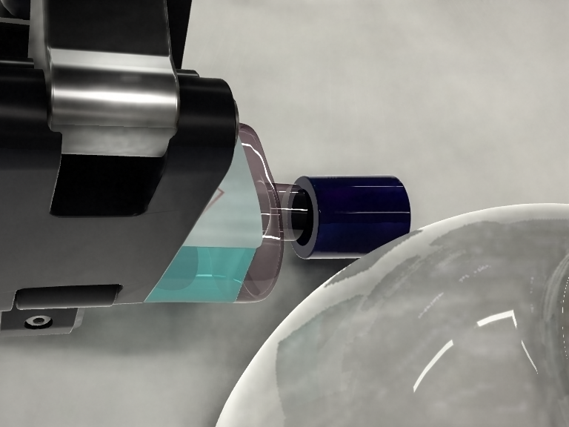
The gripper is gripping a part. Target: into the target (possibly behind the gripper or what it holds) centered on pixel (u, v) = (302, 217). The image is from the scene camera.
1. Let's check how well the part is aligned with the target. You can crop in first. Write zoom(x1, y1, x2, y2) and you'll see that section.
zoom(190, 150, 370, 330)
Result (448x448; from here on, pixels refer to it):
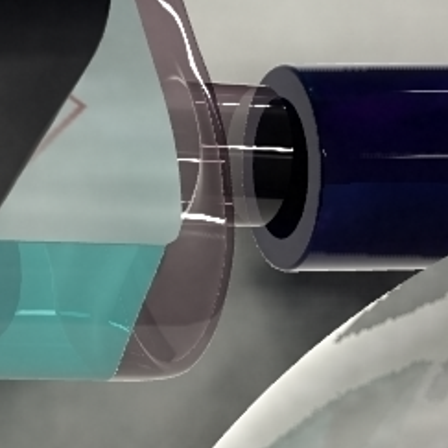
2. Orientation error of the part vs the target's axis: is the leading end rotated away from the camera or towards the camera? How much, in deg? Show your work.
Leading end at (258, 155)
20 mm back along its center line: (83, 148)
If it were straight, that would be at (78, 158)
The difference has a component of 5.0 px towards the camera
At about 3.17 px/mm, that's 5.0 / 3.17 = 1.6 mm
Its back end leans asin(1.6 / 20) = 5° that way, so its leading end points away from the camera
Answer: away, 5°
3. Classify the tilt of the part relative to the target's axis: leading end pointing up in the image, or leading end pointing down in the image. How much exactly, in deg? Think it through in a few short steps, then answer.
Leading end at (258, 155)
20 mm back along its center line: (83, 148)
If it were straight, that would be at (78, 158)
The difference has a component of 10.5 px up in the image
At about 9.84 px/mm, that's 10.5 / 9.84 = 1.1 mm
Its back end leans asin(1.1 / 20) = 3° that way, so its leading end points down in the image
Answer: down, 3°
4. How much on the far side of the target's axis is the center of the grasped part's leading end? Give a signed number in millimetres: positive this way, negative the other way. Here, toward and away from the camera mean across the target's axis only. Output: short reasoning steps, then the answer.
Leading end at (258, 155), target at (281, 167)
Gap along the axis ≈ 3.2 mm
Pushed straight in, it lands at (285, 155)
Its miss has a component of 4.6 px towards the camera
Scale that way ≈ 3.86 px/mm
Offset = 4.6 / 3.86 = 1.2 mm
Answer: -1.2
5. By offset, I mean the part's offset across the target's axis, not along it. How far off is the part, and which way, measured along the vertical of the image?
1.3 mm toward the top
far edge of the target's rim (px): (252, 168)
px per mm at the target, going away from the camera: 3.8
